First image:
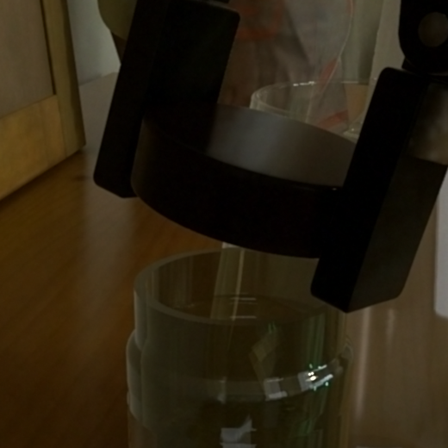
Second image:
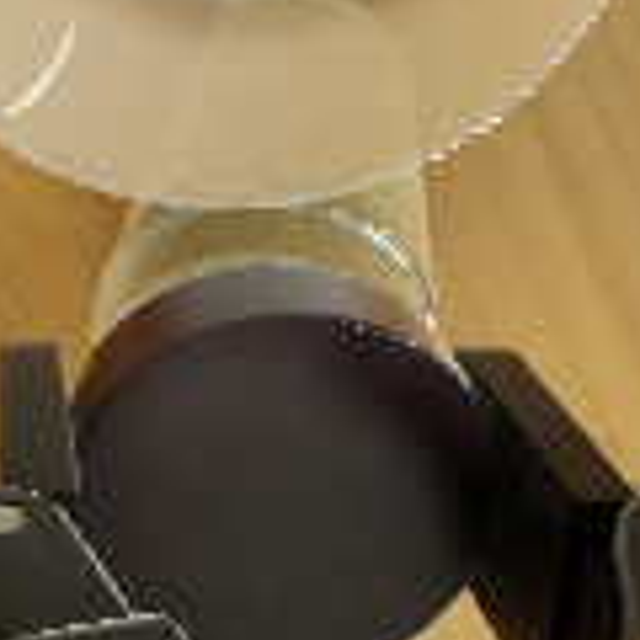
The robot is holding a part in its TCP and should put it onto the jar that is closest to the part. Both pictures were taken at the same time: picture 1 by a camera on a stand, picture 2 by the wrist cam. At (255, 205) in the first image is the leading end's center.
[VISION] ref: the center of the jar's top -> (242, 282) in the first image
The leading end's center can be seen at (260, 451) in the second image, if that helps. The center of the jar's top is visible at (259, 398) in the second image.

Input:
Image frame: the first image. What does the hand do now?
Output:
Swing the part's back end 12° left and 3° away from the camera, pivoting on its leading end. Shift the part 2.0 mm left and 1.8 mm toward the camera. Then push it straight on.
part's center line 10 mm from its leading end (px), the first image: (268, 151)
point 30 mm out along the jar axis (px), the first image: (245, 115)
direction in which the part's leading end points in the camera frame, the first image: [-0.25, 0.90, 0.37]
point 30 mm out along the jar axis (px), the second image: (246, 570)
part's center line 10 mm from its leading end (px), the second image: (277, 503)
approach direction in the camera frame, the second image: [0.17, -0.49, 0.85]
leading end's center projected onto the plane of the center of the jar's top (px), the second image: (265, 379)
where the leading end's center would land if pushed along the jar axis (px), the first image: (253, 278)
